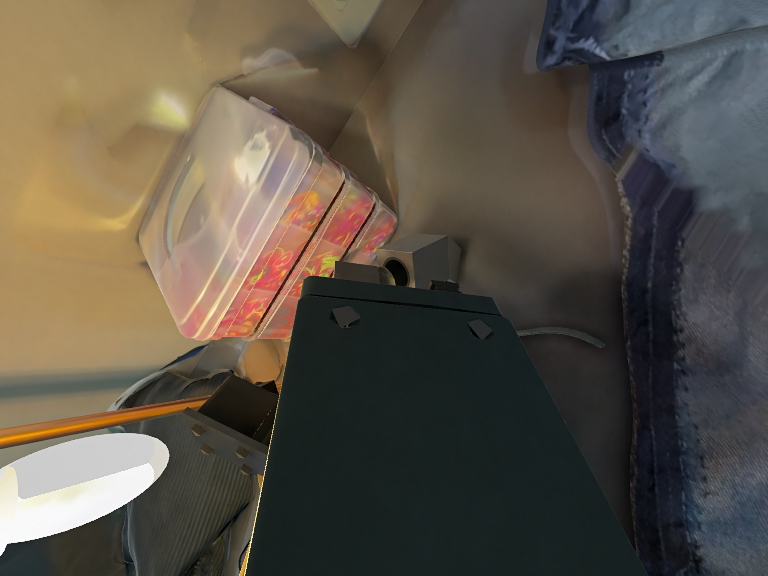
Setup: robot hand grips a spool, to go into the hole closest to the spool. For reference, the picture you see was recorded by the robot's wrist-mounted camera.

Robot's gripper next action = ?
Move the spool 5.3 mm away from the viewer. Then push it straight in.
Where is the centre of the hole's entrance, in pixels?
(395, 275)
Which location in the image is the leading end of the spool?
(383, 281)
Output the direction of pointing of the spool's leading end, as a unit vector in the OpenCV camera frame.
[0.66, -0.38, 0.64]
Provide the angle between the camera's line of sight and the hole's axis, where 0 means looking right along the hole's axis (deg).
45°
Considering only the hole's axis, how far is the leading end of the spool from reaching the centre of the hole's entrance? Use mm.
17.1 mm
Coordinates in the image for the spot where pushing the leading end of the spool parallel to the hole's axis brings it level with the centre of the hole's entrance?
(400, 272)
